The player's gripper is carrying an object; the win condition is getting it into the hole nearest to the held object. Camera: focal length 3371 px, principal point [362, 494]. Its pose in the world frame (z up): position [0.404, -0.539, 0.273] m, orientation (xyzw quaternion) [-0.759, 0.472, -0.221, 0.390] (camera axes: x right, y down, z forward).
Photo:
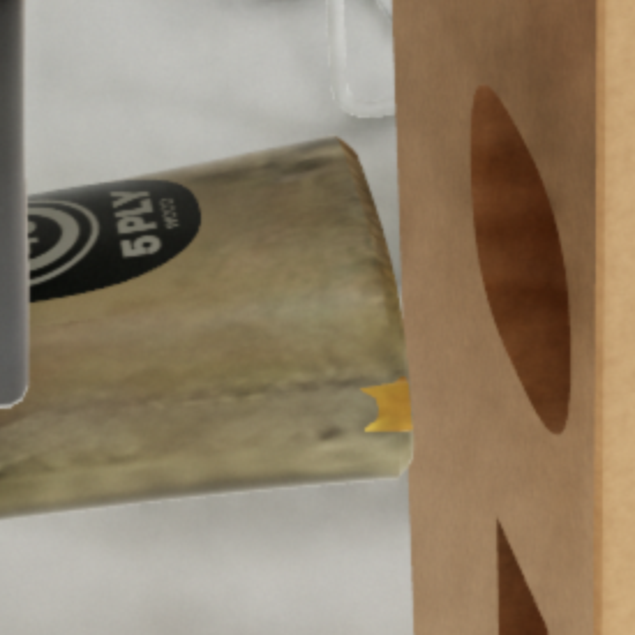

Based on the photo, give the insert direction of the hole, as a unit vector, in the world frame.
[0.64, -0.76, 0.00]
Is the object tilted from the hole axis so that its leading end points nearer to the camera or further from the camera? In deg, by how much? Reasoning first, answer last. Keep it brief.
If it were straight, the object would be seen about 80° from end-on
It's seen about 85° from end-on
Its tail end leans 85 - 80 = 5° further from the camera, so its leading end points nearer to the camera
Answer: 5 deg nearer
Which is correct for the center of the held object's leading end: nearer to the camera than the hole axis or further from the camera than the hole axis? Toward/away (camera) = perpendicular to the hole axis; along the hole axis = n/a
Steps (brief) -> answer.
Leading end at [385, 302], hole at [518, 257]
Gap along the axis ≈ 13.4 mm
Pushed straight in, it lands at [529, 280]
Its miss has a component of 7.8 px nearer to the camera
Scale that way ≈ 2.4 px/mm
Offset = 7.8 / 2.4 = 3.2 mm
Answer: nearer
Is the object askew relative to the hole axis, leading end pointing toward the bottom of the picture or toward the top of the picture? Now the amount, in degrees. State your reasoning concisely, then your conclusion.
Leading end at [385, 302]
30 mm back along its center line: [52, 348]
If it were straight, that would be at [54, 353]
The difference has a component of 5.9 px toward the top of the picture
At about 11.29 px/mm, that's 5.9 / 11.29 = 0.5 mm
Its tail end leans asin(0.5 / 30) = 1° that way, so its leading end points toward the bottom of the picture
Answer: 1 deg down
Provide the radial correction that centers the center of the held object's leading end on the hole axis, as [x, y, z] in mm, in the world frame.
[3.0, 2.5, 0.0]
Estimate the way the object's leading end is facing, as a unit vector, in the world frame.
[0.58, -0.82, 0.04]
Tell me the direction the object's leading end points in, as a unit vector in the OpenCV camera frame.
[0.99, -0.14, 0.07]
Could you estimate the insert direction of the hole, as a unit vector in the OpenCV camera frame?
[0.97, -0.16, 0.16]
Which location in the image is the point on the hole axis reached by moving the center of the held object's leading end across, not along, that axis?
[375, 279]
